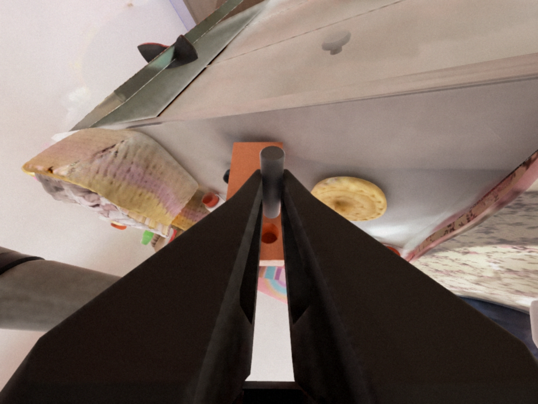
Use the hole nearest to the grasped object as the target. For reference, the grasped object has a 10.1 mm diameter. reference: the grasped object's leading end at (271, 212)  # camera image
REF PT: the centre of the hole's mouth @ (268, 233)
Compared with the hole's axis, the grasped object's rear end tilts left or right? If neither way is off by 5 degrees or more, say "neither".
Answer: neither
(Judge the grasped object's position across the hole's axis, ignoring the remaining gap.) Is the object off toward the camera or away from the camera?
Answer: away from the camera
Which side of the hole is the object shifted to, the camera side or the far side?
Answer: The far side, 6 mm.
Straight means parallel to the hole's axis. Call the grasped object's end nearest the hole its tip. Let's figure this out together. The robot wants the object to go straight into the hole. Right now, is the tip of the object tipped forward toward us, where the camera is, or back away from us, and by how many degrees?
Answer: Forward toward us, 10 degrees.
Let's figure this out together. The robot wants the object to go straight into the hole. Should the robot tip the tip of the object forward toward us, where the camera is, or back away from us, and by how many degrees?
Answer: Back away from us, 10 degrees.
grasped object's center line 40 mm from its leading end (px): (272, 161)
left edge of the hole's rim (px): (257, 233)
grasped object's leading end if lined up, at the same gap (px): (267, 222)
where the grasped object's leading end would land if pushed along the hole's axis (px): (271, 224)
